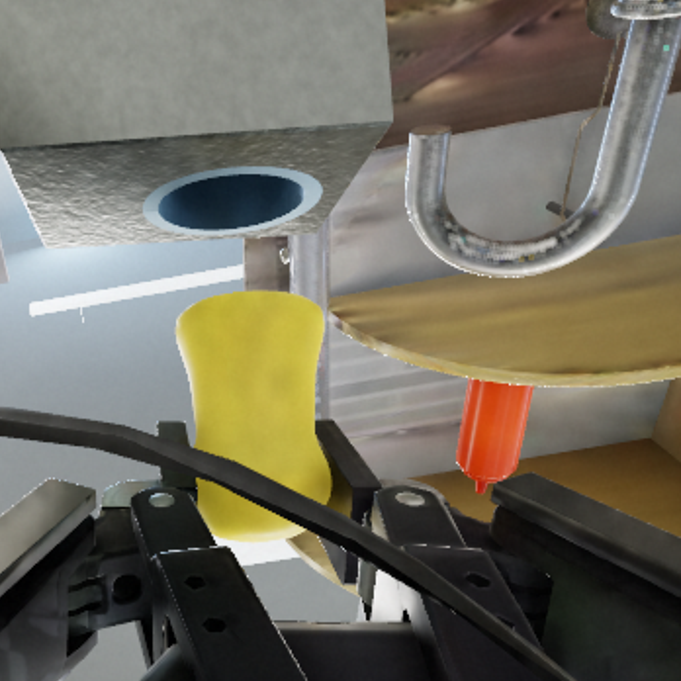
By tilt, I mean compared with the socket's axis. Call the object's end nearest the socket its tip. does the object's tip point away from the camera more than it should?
yes

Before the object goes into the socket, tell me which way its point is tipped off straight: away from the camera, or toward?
Away

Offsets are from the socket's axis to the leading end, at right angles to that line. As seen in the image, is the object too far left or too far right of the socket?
Too far right

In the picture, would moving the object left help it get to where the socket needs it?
Yes
